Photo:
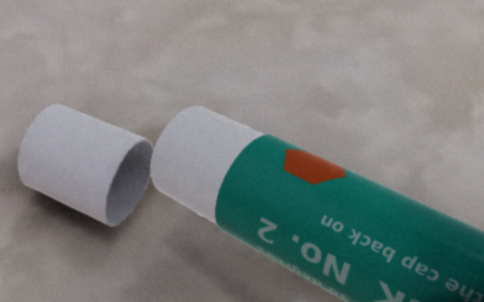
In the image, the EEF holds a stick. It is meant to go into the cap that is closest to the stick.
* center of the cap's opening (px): (130, 183)
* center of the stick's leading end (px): (181, 149)
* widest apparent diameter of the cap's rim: 89 px
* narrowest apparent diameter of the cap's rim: 33 px
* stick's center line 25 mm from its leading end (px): (292, 206)
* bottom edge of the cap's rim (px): (112, 224)
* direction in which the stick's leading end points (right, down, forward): [-0.70, -0.43, 0.57]
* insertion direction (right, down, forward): [-0.84, -0.39, 0.37]
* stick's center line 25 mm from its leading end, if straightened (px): (305, 200)
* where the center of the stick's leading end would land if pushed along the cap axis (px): (138, 131)
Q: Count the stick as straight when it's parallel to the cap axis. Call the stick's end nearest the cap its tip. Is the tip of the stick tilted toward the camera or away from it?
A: away
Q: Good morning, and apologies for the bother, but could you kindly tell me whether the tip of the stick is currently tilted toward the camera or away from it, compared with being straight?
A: Away
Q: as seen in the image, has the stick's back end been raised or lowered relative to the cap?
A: it's been lowered.
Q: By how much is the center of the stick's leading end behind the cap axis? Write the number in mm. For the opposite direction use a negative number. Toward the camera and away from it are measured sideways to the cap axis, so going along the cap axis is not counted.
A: -6.7
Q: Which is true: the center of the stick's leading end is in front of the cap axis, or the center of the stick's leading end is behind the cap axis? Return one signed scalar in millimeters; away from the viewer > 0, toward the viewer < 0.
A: -6.7
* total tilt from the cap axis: 14.3 degrees
